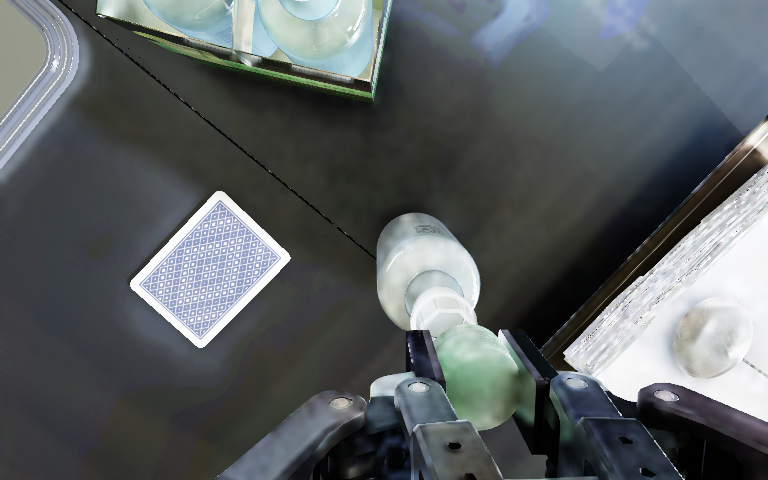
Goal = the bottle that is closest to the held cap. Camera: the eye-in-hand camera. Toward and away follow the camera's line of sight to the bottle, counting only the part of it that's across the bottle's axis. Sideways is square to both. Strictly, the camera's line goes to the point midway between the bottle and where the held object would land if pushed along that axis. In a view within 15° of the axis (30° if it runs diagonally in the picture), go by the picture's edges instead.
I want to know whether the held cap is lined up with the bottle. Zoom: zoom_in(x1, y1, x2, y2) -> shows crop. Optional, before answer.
zoom_in(370, 260, 530, 420)
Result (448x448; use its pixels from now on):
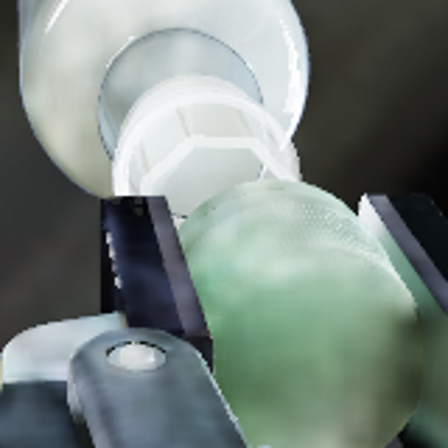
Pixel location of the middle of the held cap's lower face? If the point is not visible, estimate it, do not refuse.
(267, 283)
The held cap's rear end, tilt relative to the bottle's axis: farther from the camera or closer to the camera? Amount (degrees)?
3° farther
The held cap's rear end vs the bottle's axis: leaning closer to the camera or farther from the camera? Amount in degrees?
3° farther
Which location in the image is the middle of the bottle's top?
(218, 212)
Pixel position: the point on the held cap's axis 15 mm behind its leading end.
(297, 346)
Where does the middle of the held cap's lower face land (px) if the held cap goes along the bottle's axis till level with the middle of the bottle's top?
(247, 234)
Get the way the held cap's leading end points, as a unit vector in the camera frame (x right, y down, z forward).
[-0.05, -0.20, 0.98]
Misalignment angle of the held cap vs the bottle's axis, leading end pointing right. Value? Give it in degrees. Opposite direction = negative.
-1
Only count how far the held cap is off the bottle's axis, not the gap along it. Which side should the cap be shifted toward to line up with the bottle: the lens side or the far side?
the lens side
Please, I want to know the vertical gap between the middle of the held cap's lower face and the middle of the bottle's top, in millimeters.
14.8
